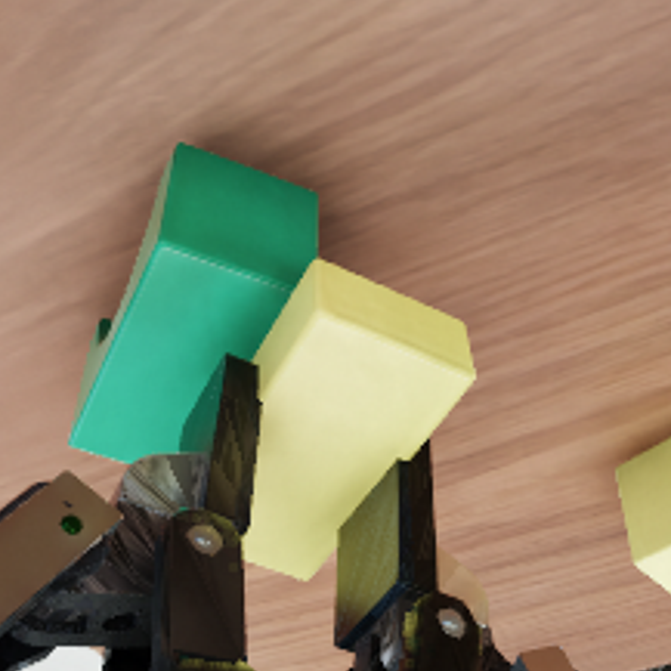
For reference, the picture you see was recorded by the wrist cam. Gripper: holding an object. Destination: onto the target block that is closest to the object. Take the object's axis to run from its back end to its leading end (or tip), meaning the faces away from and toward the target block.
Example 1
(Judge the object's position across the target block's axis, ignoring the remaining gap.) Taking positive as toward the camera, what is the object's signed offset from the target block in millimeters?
+1.5 mm
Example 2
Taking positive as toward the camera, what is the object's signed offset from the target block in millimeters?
+1.5 mm
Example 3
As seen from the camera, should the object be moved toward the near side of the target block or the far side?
far
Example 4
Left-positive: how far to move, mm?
24.6 mm
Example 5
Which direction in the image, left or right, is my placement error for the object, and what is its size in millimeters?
Right, 24.6 mm
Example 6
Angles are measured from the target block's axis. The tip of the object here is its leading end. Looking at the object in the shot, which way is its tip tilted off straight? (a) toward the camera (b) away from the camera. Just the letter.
b
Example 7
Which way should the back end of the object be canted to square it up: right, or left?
It should be canted right.
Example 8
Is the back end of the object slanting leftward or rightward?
It slants leftward.
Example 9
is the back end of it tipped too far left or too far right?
left
